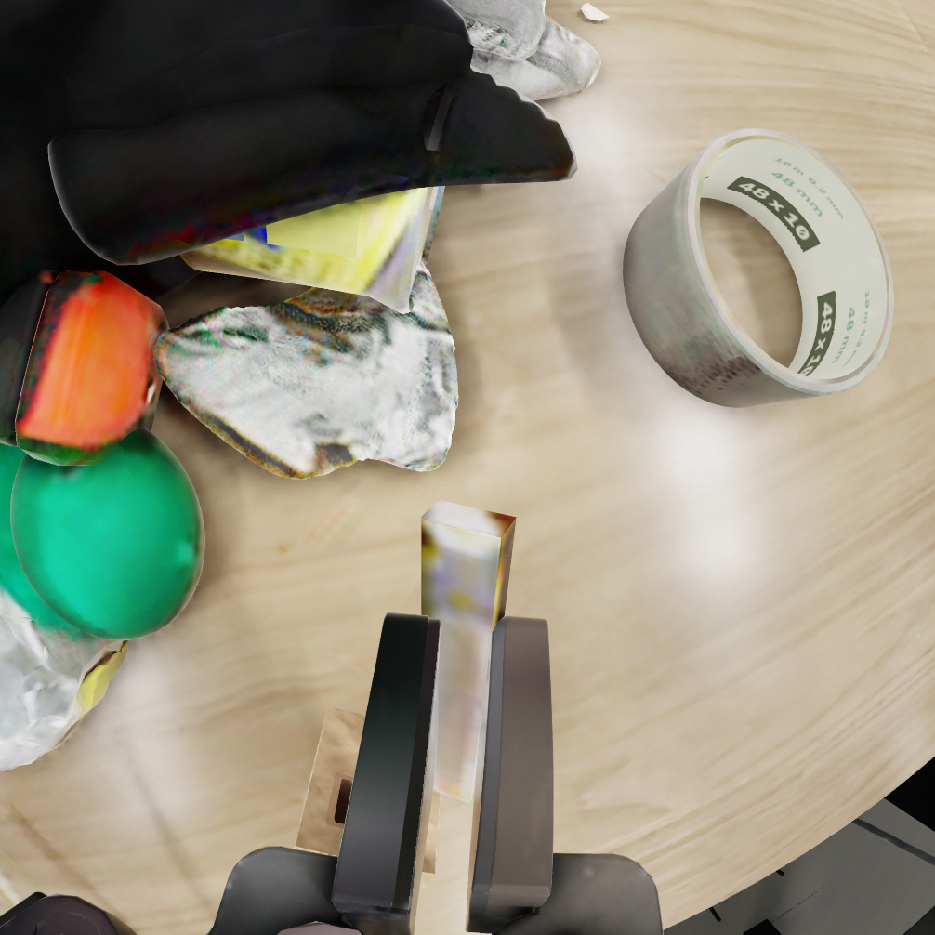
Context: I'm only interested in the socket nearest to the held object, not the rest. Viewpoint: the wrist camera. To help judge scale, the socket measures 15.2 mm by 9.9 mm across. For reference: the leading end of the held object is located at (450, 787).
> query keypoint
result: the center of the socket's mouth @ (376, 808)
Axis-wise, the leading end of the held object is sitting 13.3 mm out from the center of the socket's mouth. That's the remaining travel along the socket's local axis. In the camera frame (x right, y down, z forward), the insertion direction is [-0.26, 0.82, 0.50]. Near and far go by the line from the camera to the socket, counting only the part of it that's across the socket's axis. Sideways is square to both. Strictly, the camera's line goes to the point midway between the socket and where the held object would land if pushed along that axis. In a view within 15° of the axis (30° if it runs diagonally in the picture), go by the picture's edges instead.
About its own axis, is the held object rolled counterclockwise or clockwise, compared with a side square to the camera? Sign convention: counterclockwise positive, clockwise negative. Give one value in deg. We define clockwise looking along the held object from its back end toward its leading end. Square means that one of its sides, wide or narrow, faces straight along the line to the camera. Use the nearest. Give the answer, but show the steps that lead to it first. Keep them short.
Across its leading end, its midline runs from (426, 777) to (474, 797)
Square to the camera, that would run from (423, 786) to (476, 788)
So it's rolled about 23° clockwise
Final answer: -23

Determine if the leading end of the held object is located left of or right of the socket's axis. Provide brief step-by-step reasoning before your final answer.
Leading end at (450, 787), socket at (376, 808)
Gap along the axis ≈ 13.3 mm
Pushed straight in, it lands at (430, 818)
Its miss has a component of 52.4 px right
Scale that way ≈ 5.21 px/mm
Offset = 52.4 / 5.21 = 10.1 mm
Final answer: Right

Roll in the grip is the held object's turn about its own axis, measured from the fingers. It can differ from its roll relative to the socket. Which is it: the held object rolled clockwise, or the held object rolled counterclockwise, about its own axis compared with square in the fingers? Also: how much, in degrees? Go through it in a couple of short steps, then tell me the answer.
Across its leading end, its midline runs from (426, 777) to (474, 797)
Square in the fingers, that would run from (423, 785) to (476, 788)
So it's rolled about 22° clockwise
Final answer: 22° clockwise

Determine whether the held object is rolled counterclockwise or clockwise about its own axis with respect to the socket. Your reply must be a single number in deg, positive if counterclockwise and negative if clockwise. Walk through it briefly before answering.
Across its leading end, its midline runs from (426, 777) to (474, 797)
Matched to the socket, that would run from (423, 786) to (476, 788)
So it's rolled about 23° clockwise
Final answer: -23
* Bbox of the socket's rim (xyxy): [333, 778, 417, 837]
